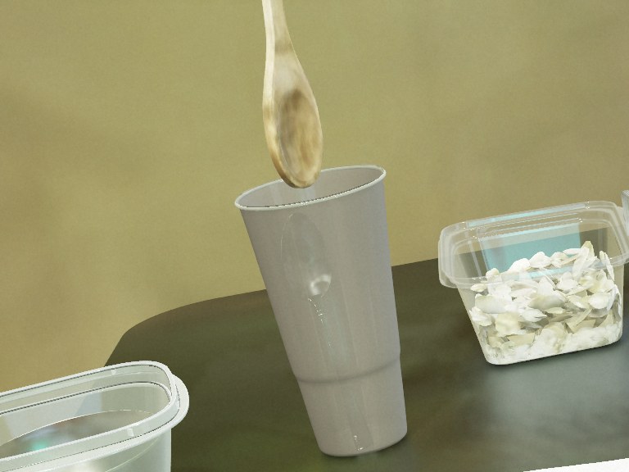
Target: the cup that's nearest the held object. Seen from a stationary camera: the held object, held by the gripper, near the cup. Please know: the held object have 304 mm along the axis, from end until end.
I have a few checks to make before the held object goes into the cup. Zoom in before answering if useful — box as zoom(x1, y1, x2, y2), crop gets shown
zoom(160, 30, 430, 300)
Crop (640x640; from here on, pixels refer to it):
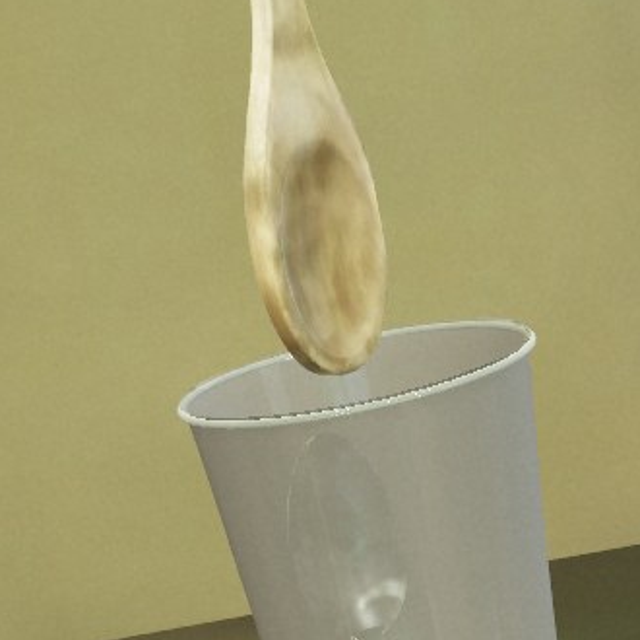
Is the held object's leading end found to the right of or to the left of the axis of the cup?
left
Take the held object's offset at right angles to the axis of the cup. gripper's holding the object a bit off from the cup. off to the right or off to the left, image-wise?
to the left
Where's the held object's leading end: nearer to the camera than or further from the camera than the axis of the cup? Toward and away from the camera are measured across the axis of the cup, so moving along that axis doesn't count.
nearer
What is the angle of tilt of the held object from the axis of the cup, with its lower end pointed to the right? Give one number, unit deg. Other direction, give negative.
-3
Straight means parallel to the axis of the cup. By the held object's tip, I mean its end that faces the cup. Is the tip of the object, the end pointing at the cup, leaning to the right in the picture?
No
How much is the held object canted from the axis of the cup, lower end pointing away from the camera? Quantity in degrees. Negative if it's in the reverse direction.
-1
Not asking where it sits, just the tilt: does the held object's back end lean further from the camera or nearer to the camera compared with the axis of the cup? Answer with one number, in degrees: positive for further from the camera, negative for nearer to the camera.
1
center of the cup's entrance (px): (354, 367)
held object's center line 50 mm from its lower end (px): (314, 187)
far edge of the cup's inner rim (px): (348, 336)
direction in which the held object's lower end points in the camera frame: [0.14, 0.97, 0.19]
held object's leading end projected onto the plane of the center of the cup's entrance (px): (342, 377)
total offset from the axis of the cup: 1.06 cm
